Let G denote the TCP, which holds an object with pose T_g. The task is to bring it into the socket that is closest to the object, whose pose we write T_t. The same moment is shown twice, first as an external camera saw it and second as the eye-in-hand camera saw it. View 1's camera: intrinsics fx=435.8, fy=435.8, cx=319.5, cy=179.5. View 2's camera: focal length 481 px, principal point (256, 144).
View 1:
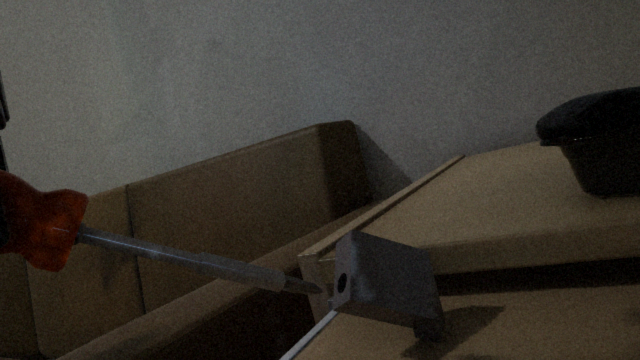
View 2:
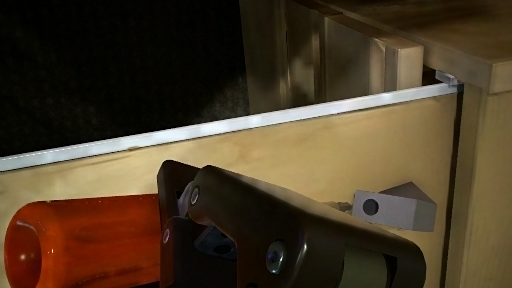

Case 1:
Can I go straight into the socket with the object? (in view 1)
Not yet. Tilt the object's back end 9° to the far side, pivoting on its leading end. Shift the object 6 mm toward the top of the picture and 4 mm to the far side. Then slide it straight in.
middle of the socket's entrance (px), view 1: (342, 283)
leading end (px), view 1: (321, 291)
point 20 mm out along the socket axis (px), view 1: (304, 273)
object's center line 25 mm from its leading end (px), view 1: (274, 280)
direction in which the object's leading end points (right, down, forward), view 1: [0.83, 0.32, 0.45]
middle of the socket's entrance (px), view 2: (370, 207)
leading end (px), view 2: (351, 206)
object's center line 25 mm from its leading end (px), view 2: (329, 209)
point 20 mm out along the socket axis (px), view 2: (357, 204)
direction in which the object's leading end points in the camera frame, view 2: [0.62, 0.03, 0.78]
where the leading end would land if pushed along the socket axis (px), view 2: (358, 207)
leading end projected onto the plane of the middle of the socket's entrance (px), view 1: (343, 296)
